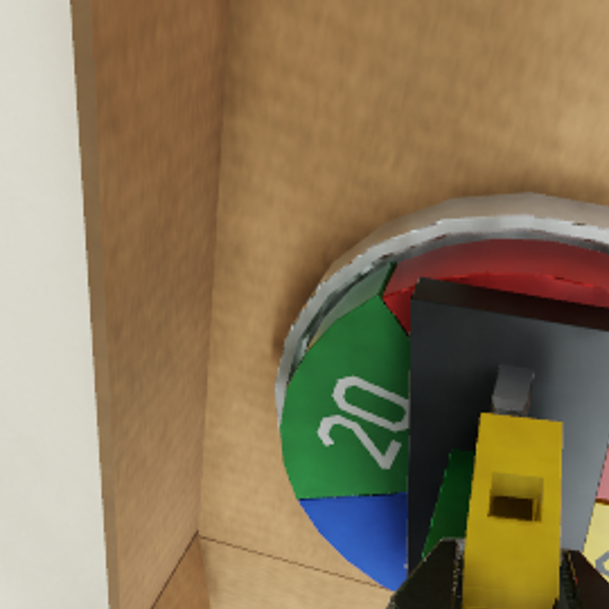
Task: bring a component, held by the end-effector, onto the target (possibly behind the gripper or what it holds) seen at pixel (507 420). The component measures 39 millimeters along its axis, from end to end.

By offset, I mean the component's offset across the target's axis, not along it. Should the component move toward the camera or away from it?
toward

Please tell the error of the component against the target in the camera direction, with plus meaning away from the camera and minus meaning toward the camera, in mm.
+2.9 mm

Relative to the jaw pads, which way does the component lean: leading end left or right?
right

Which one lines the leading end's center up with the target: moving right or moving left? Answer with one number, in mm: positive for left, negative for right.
+2.6

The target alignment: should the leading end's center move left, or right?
left

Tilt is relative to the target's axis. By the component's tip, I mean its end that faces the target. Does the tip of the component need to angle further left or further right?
Further right

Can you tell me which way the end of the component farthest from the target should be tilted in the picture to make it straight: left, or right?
Left

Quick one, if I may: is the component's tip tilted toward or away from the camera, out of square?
Toward

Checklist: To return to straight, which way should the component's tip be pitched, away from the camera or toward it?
The tip should be pitched 4° away from the camera.
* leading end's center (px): (517, 445)
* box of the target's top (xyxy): [489, 405, 525, 435]
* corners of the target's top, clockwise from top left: (492, 405), (525, 410), (521, 435), (489, 430)
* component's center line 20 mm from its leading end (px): (511, 533)
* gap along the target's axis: 2.5 mm
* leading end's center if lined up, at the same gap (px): (505, 430)
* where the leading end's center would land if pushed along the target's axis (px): (519, 435)
